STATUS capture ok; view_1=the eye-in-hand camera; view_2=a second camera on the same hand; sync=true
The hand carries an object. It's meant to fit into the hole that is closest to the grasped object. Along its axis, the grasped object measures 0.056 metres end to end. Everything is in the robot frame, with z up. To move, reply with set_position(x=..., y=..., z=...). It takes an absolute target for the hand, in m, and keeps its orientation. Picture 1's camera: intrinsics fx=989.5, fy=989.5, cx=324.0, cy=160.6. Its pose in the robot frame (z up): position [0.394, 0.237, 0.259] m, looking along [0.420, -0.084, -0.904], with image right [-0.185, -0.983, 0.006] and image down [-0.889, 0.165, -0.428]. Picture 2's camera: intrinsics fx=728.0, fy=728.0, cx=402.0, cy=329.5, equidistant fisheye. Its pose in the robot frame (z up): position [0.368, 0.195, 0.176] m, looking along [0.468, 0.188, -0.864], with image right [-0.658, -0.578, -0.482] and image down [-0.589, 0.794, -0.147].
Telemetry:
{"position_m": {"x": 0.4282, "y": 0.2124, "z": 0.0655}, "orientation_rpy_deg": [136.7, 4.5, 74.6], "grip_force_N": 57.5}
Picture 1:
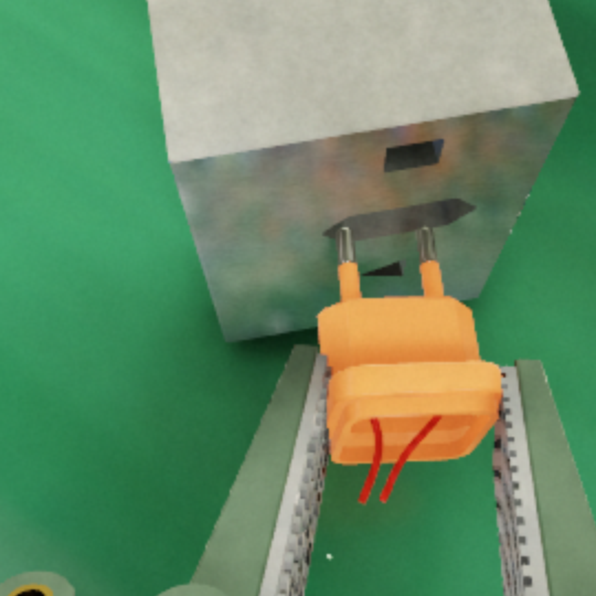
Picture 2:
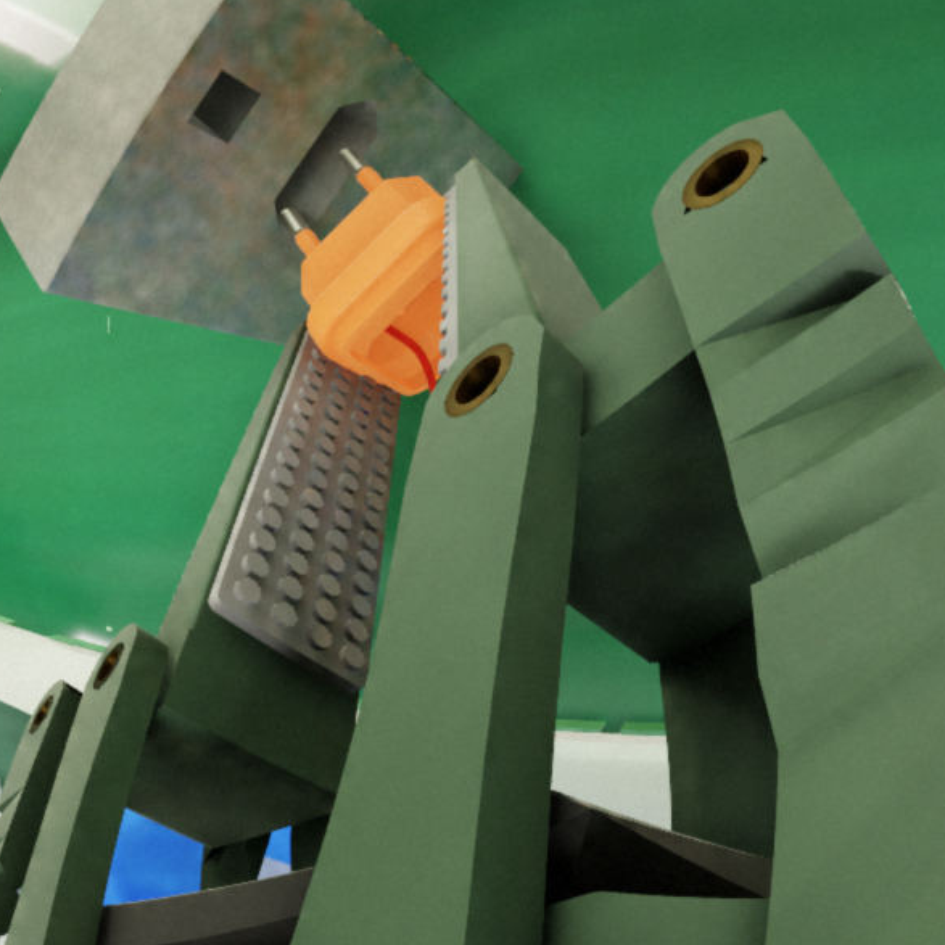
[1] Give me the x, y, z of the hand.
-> {"x": 0.4282, "y": 0.2124, "z": 0.0655}
